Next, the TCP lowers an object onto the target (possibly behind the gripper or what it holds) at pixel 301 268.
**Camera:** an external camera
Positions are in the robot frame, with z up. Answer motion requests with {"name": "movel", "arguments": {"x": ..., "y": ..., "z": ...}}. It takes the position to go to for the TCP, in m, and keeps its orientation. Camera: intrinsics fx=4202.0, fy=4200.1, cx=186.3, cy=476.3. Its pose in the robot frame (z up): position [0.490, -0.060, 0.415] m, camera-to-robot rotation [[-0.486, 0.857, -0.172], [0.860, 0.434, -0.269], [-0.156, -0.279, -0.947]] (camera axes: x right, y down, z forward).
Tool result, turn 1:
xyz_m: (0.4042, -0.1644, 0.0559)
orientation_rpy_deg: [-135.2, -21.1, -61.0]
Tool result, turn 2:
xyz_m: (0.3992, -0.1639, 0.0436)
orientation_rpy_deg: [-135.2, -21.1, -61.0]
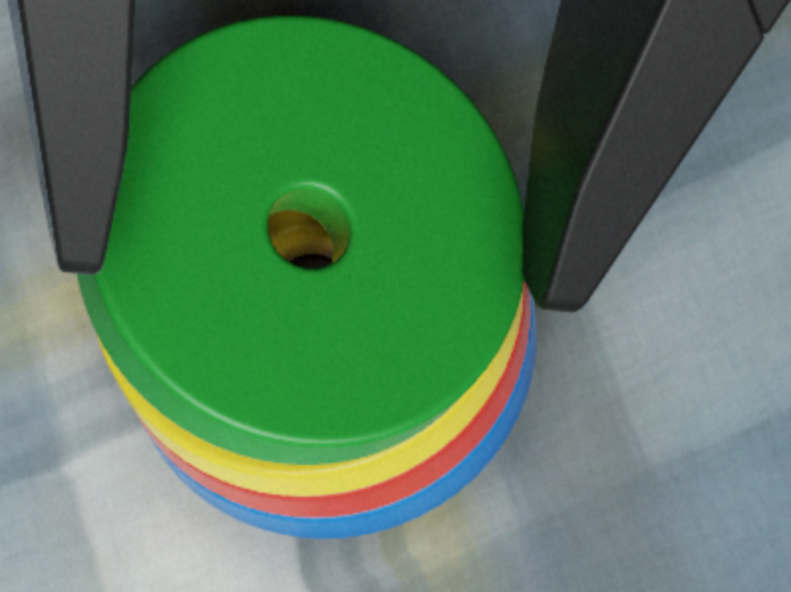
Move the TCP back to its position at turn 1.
{"name": "movel", "arguments": {"x": 0.4042, "y": -0.1644, "z": 0.0559}}

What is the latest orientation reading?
[-135.2, -21.1, -61.0]

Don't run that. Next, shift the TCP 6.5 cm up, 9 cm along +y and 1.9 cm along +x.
{"name": "movel", "arguments": {"x": 0.4182, "y": -0.0739, "z": 0.1086}}
